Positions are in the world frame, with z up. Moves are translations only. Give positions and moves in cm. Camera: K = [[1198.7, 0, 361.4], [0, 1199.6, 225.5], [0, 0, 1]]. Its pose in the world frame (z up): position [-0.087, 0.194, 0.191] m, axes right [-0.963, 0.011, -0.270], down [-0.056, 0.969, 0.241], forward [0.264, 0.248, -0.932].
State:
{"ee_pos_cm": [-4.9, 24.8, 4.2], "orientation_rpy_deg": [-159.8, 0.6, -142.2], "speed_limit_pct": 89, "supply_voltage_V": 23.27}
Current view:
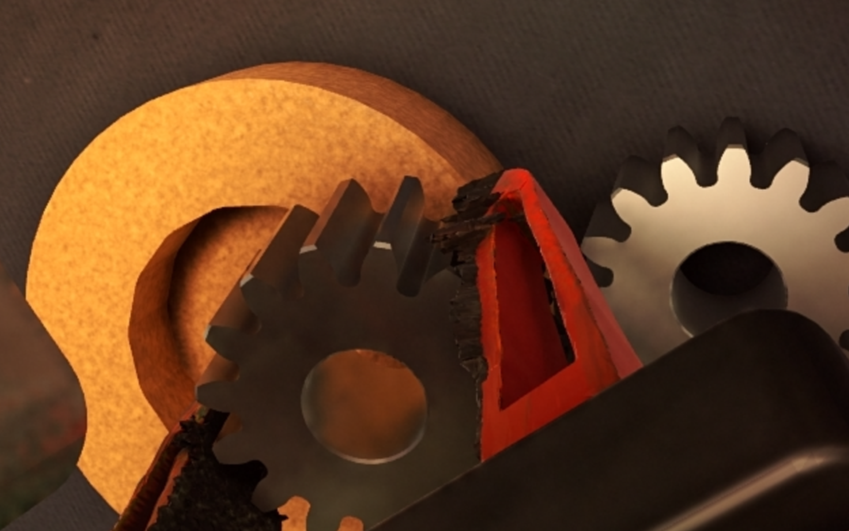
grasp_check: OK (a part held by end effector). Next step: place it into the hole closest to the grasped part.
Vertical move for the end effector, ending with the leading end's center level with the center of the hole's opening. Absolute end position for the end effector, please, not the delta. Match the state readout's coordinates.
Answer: [-4.9, 24.8, 2.7]

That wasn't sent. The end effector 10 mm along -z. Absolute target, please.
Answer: [-4.9, 24.8, 3.2]
